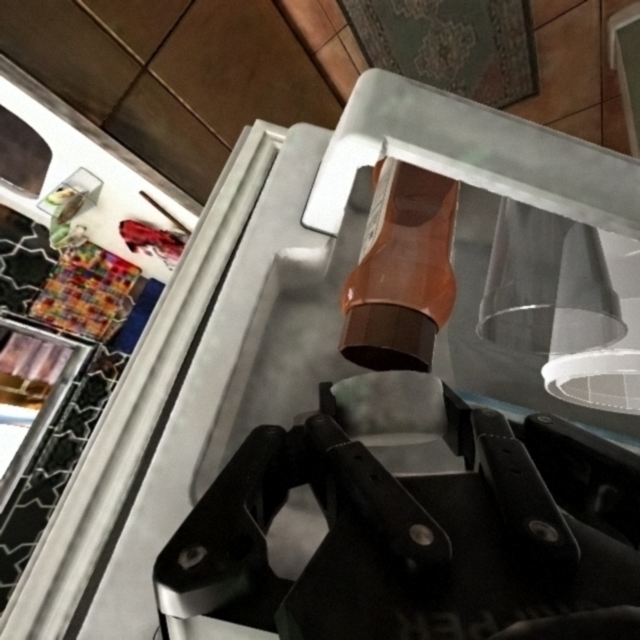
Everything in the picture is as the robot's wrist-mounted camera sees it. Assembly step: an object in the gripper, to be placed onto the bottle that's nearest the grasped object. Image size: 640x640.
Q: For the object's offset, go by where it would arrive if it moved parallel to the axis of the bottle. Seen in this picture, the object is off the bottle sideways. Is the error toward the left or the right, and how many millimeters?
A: Toward the right, 2.9 mm
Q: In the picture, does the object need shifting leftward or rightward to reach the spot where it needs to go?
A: It needs shifting leftward.
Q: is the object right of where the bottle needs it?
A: yes
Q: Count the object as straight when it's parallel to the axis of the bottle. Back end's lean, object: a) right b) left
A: a
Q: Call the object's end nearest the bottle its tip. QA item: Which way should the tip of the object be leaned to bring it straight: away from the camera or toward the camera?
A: The tip should be leaned 6° toward the camera.
